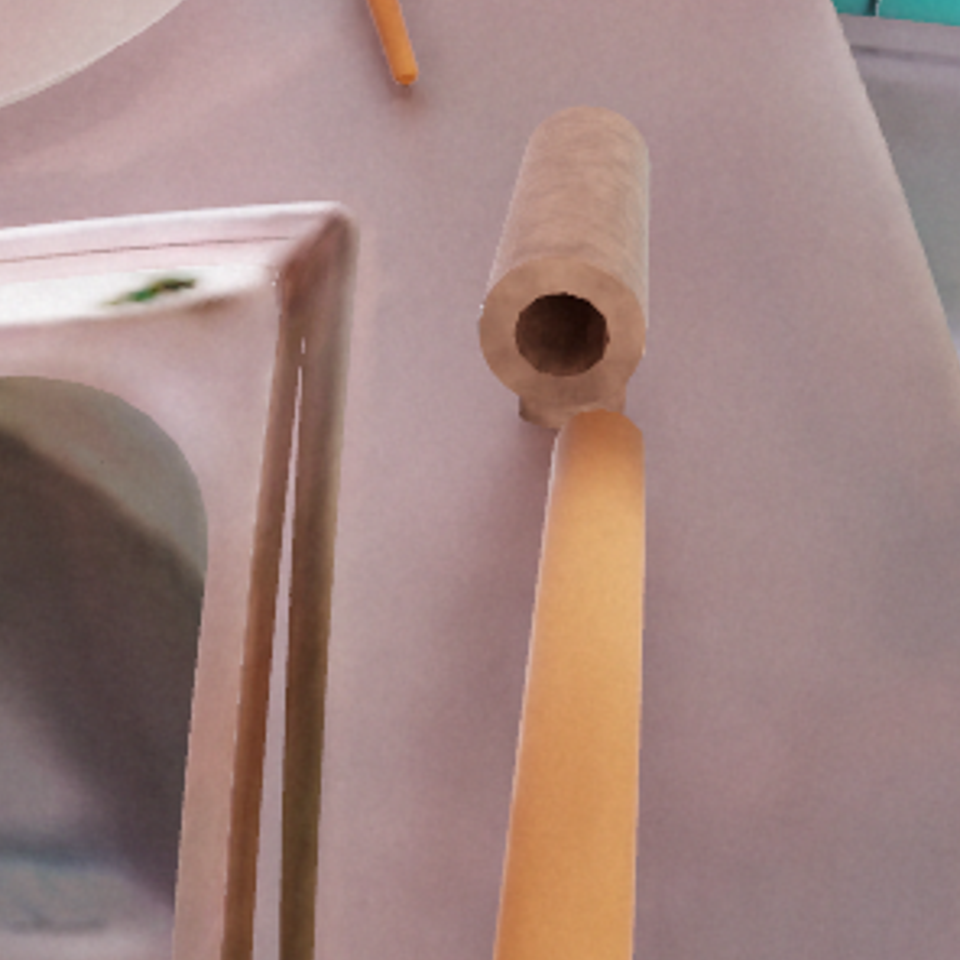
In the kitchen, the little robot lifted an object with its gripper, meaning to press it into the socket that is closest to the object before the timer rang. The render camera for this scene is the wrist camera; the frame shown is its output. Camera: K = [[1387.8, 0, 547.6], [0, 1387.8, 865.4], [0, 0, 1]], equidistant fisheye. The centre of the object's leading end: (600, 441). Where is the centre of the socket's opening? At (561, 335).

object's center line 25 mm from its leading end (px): (586, 636)
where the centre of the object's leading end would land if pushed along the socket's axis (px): (605, 382)

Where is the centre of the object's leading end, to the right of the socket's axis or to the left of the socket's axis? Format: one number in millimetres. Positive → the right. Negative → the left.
4.0

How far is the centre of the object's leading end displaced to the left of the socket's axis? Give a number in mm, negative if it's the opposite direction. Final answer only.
-4.0
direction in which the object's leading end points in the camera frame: [0.07, -0.74, 0.67]

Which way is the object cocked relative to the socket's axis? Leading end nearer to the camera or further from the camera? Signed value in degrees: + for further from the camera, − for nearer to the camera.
-1
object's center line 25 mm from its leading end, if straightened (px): (585, 632)

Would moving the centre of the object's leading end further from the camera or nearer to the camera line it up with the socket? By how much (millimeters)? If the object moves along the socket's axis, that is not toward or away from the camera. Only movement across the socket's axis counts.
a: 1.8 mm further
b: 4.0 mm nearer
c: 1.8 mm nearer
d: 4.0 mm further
b
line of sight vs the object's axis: 30°
